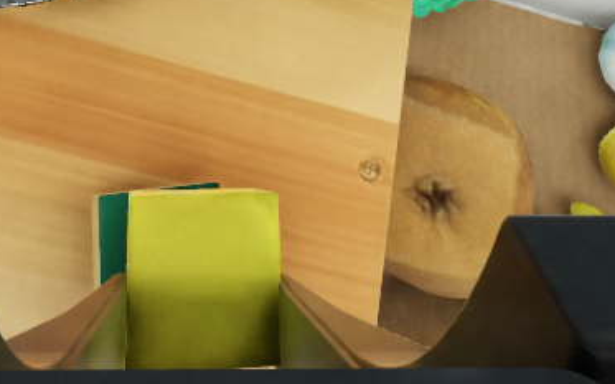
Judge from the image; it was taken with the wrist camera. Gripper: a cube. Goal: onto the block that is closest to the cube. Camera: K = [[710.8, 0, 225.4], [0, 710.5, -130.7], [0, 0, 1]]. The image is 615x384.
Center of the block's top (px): [164, 257]
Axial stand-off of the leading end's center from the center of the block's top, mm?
Can't tell exactly when looking along the axis: probably 0 to 17 mm. A side view would help.
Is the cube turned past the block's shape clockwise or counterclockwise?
clockwise
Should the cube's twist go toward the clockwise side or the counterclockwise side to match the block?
counterclockwise
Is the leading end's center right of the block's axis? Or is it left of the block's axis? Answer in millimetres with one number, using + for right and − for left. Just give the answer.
+6.1
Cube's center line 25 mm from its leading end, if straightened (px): [214, 271]
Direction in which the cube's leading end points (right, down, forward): [-0.14, 0.38, 0.92]
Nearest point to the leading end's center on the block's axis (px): [165, 258]
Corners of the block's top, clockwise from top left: [98, 193], [220, 181], [232, 322], [100, 342]
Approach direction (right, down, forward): [-0.22, 0.40, 0.89]
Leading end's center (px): [192, 260]
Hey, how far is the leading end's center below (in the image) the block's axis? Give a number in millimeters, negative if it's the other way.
+0.5
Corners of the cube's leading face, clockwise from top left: [128, 190], [253, 187], [258, 332], [124, 339]
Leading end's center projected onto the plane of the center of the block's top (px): [190, 259]
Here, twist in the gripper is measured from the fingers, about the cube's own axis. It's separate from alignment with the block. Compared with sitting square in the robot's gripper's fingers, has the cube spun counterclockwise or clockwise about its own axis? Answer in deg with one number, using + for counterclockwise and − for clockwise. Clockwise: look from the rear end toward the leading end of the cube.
+1
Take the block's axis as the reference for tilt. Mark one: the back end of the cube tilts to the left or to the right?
left
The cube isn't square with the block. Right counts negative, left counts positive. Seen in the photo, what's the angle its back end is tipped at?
5°
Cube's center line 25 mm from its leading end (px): [203, 276]
